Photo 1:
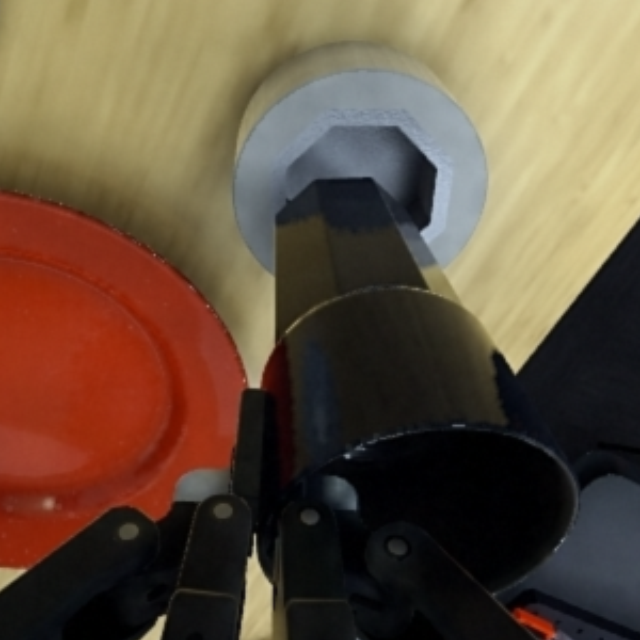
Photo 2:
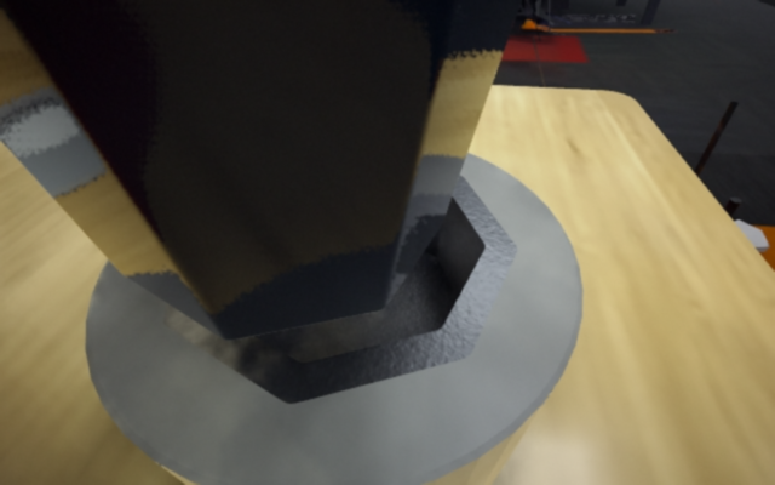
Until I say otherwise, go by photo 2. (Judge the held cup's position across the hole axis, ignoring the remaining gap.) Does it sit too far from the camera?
No.
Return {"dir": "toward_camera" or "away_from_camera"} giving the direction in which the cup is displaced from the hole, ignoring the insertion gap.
{"dir": "toward_camera"}
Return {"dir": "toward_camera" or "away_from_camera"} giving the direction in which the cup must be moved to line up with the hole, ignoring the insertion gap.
{"dir": "away_from_camera"}
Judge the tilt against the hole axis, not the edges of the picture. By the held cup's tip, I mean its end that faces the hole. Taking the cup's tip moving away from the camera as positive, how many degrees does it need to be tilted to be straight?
-5°
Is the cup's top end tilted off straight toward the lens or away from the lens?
Toward the lens, 5 degrees.
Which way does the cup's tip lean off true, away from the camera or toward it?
Away
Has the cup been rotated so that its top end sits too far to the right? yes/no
yes
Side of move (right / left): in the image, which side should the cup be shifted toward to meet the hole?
Right
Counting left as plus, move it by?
-9.3 mm
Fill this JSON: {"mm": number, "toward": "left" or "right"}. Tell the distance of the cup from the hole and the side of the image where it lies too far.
{"mm": 9.3, "toward": "left"}
